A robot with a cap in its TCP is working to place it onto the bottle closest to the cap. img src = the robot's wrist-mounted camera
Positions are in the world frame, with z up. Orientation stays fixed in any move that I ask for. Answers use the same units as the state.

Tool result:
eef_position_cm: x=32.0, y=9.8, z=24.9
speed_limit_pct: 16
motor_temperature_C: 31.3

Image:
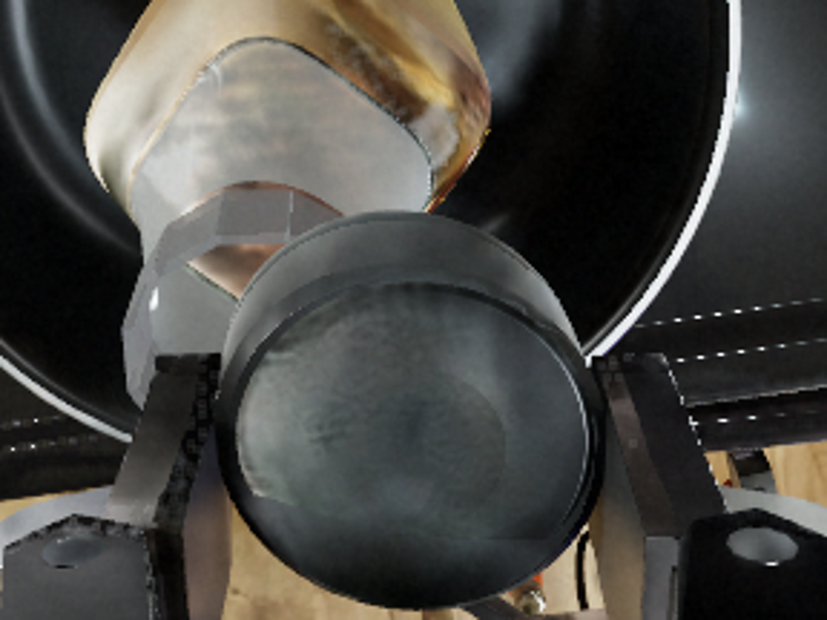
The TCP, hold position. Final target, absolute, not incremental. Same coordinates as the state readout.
x=32.0, y=9.8, z=24.9
